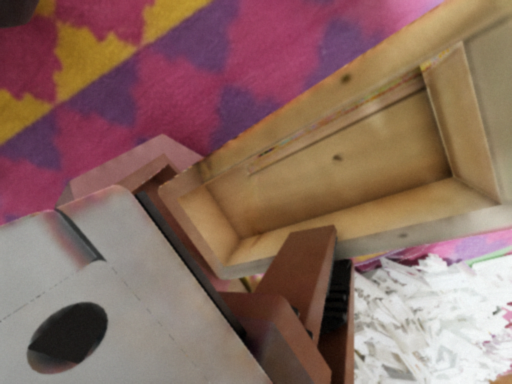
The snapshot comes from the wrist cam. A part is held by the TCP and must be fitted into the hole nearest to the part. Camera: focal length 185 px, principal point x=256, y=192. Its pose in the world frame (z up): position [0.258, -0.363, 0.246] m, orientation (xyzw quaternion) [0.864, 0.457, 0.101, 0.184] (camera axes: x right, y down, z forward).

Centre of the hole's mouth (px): x=190, y=216
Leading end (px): x=203, y=224
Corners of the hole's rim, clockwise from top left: x=129, y=192, x=168, y=163, x=232, y=233, x=213, y=269
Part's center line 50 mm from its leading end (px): x=254, y=204
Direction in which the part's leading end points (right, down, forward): [-0.81, 0.35, 0.47]
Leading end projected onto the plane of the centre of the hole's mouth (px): x=194, y=228
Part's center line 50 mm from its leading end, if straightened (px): x=251, y=207
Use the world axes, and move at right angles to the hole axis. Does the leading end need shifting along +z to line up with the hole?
No
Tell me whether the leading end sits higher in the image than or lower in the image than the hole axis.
Lower
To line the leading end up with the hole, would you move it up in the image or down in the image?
Up
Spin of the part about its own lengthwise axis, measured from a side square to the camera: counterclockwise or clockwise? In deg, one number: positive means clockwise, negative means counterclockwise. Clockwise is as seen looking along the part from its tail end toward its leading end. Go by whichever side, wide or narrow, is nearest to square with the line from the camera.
-18
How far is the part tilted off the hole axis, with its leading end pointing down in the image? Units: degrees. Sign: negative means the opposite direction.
+1
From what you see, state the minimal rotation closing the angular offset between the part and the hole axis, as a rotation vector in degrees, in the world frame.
[5, -1, 1]
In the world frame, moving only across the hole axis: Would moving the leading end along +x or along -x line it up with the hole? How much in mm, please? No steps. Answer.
-x, 8.7 mm
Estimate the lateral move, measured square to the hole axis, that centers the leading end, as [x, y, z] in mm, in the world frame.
[-8.7, 1.8, -4.4]
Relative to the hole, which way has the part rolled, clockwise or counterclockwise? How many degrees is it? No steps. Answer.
Clockwise, 10 degrees
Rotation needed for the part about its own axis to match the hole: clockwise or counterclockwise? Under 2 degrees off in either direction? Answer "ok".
Counterclockwise
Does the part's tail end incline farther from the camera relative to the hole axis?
Yes
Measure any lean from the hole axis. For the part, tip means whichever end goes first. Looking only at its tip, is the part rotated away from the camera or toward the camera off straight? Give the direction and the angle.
Toward the camera, 5°
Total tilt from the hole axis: 5 degrees
